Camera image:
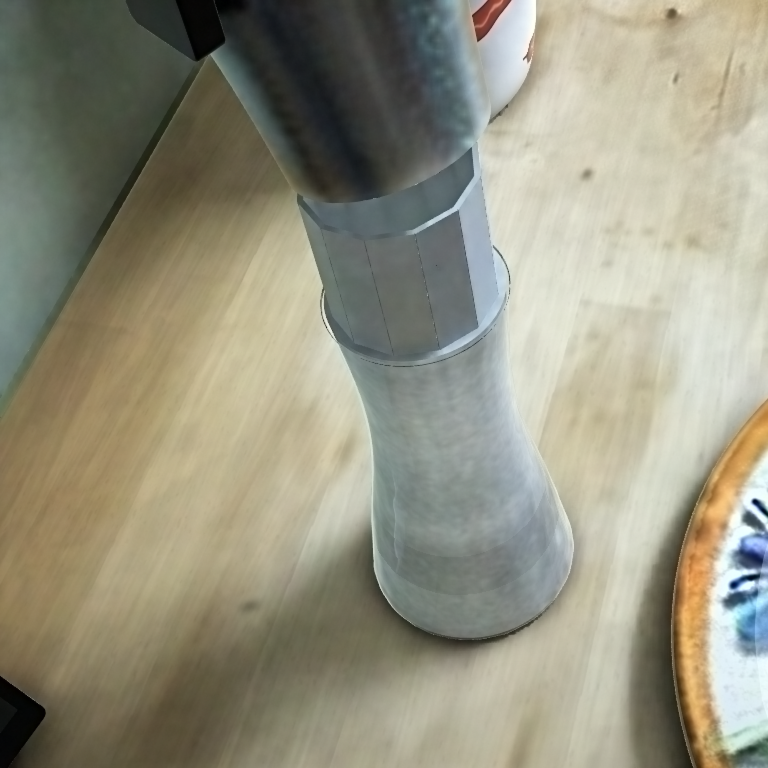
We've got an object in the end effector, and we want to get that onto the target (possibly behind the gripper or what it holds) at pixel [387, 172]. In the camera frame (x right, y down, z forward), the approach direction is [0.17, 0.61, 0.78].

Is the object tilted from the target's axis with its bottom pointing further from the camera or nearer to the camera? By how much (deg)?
12 degrees nearer

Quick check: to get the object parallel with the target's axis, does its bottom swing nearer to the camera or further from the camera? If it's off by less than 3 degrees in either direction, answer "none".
further

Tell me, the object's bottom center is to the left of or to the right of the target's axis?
right

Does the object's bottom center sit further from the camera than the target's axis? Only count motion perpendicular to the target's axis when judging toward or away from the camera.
yes

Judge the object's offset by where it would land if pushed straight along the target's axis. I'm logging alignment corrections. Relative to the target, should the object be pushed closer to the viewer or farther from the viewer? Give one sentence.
It should be pushed closer to the viewer.

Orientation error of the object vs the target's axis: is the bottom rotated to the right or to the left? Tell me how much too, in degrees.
8 degrees right

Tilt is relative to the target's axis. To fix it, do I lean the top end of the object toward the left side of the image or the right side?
Right side

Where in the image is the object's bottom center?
(386, 138)

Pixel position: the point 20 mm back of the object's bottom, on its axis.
(356, 58)

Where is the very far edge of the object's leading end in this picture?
(378, 89)

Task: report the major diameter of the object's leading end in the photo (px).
218

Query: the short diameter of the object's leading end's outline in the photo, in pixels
103

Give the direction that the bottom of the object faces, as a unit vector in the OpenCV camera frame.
[0.33, 0.72, 0.61]

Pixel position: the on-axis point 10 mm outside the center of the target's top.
(379, 138)

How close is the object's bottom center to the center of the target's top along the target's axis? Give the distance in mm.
7 mm

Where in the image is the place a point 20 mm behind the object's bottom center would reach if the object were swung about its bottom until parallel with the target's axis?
(370, 65)

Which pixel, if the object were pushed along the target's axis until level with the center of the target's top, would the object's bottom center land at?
(392, 162)

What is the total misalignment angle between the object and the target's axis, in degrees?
14
